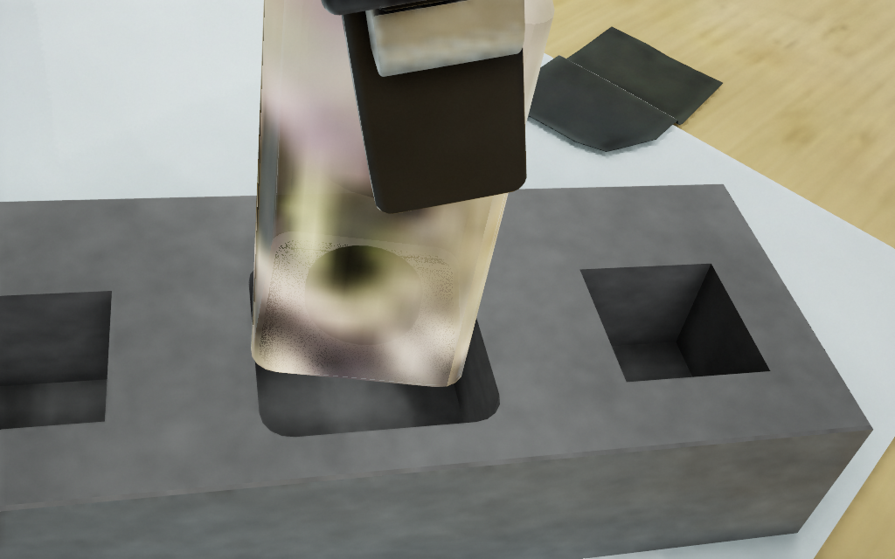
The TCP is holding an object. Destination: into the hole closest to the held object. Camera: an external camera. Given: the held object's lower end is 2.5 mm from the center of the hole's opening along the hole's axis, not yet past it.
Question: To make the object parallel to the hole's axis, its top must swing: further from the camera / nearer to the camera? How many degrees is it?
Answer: Nearer, 2.0°
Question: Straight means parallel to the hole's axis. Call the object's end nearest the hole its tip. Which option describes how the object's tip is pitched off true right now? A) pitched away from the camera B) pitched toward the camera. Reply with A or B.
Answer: B
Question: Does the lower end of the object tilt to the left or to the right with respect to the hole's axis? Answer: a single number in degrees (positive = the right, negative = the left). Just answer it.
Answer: -1.4
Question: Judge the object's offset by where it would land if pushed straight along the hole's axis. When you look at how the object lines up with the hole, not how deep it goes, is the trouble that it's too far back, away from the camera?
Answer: Yes
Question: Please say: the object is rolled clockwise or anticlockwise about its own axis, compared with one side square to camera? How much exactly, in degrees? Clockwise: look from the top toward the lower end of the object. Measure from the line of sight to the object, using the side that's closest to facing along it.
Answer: Anticlockwise, 2.9°
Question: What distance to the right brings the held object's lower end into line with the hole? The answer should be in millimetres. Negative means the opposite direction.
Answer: 2.2
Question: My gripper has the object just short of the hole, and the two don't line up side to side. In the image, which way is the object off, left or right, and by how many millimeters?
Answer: Left, 2.2 mm
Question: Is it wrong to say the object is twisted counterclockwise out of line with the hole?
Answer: Yes
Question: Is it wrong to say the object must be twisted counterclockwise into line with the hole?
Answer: No
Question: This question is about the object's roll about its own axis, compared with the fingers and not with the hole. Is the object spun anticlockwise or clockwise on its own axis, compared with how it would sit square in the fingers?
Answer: Clockwise
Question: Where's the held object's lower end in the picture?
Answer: (361, 307)
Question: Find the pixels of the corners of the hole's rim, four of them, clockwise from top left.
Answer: (246, 261), (457, 253), (506, 419), (261, 439)
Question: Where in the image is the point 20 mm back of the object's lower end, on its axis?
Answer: (373, 227)
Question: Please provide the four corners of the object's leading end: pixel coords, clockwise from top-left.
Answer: (272, 232), (457, 253), (462, 393), (247, 373)
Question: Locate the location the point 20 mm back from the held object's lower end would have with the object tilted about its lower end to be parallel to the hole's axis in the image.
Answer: (370, 230)
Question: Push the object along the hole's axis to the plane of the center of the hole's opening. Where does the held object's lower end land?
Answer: (360, 316)
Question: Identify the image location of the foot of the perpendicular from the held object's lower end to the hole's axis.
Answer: (371, 327)
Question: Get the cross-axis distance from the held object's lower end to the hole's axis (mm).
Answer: 5.3 mm
